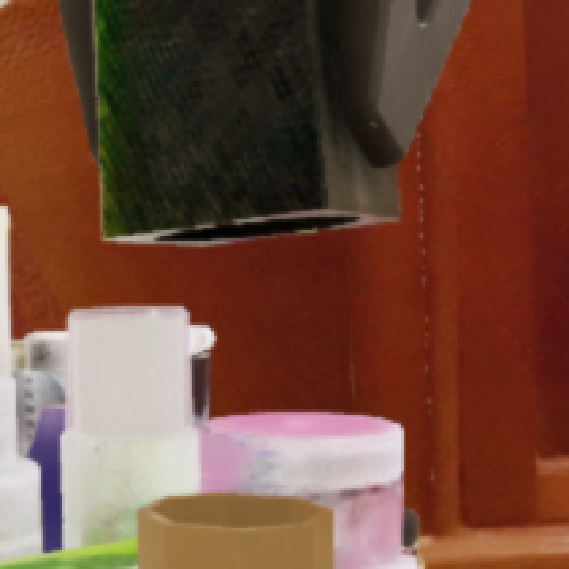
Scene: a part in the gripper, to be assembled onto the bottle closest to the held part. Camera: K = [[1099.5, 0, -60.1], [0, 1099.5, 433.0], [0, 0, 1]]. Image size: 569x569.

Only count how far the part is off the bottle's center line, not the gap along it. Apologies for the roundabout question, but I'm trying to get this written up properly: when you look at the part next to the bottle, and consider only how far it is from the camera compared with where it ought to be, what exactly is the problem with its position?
It's too far from the camera

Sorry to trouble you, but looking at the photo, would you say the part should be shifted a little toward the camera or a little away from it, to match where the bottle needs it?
toward

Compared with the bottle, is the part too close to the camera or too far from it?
Too far

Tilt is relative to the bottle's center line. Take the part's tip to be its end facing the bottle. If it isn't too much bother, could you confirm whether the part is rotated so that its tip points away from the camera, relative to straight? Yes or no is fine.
No

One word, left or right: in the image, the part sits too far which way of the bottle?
right

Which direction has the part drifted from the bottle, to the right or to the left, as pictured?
It has drifted to the right.

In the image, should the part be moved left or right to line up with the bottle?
Left

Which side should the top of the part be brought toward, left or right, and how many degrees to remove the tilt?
Right, 3°

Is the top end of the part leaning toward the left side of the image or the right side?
Left side
